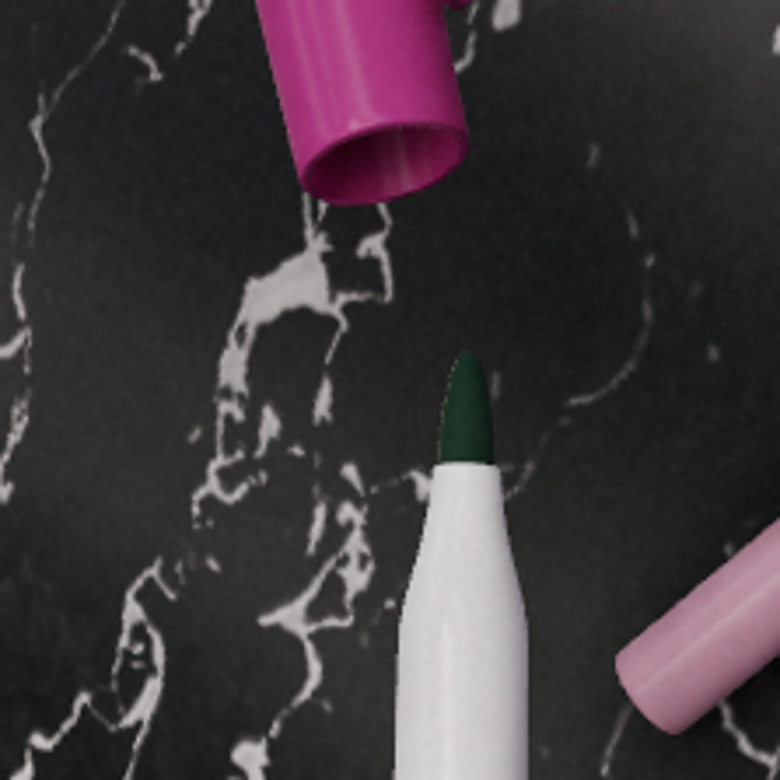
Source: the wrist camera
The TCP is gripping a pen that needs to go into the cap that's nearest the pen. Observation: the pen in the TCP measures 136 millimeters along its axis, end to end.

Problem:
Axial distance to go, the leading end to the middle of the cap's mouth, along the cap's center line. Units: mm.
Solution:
13.1 mm

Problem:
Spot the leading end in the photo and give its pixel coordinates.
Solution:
[469, 351]

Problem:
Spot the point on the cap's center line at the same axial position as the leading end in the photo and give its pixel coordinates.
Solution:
[433, 374]

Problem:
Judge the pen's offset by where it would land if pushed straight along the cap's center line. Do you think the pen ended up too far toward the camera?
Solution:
Yes

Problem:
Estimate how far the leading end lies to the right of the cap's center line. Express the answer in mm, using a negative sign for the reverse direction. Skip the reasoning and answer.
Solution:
2.4

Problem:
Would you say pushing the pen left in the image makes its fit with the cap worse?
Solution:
No

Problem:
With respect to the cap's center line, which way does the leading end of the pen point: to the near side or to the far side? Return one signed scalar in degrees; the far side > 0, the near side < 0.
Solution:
-7

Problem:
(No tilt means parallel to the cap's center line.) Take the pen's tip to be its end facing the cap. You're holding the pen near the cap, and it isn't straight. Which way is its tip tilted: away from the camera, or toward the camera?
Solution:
toward

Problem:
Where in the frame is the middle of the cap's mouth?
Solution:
[385, 164]

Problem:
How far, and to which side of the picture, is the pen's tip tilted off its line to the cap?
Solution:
15° to the right

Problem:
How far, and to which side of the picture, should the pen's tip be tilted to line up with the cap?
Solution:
15° to the left

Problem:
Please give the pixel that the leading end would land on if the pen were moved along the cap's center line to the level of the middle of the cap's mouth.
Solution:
[420, 138]
